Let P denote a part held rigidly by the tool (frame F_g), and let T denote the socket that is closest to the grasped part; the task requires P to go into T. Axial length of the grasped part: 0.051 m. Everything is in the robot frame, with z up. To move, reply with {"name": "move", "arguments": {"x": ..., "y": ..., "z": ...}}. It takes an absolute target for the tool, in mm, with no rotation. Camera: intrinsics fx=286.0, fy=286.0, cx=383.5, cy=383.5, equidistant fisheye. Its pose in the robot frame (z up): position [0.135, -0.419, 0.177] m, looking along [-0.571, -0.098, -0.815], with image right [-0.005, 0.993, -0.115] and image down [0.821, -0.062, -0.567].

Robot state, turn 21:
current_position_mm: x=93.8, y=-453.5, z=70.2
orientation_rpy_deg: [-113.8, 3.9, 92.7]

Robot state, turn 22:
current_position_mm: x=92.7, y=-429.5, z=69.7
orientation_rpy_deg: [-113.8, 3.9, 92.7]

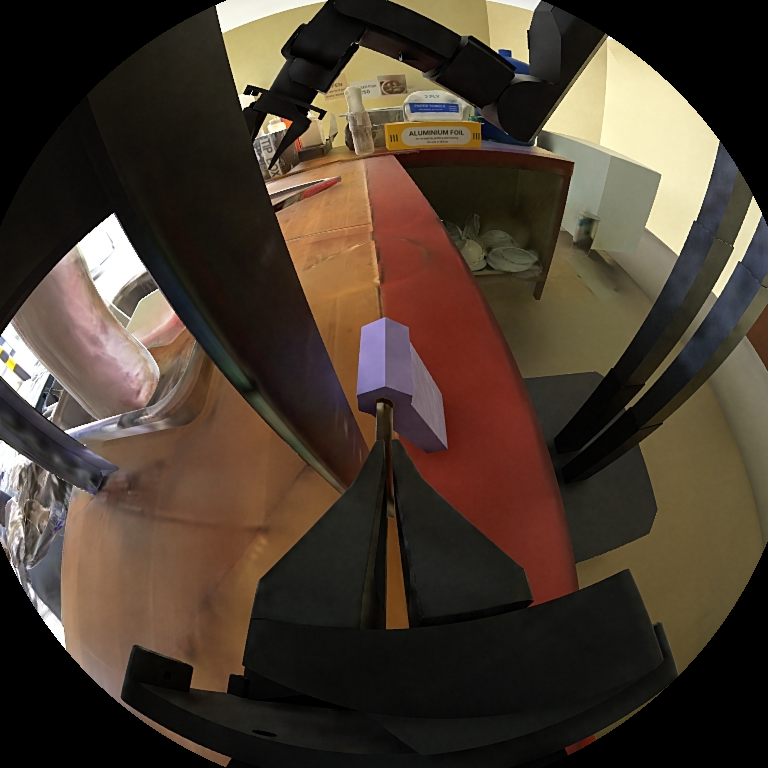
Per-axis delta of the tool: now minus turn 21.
x=-1.1, y=24.0, z=-0.5
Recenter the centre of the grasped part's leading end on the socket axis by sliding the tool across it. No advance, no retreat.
{"name": "move", "arguments": {"x": 92.7, "y": -429.2, "z": 71.8}}
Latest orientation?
[-113.8, 3.9, 92.7]
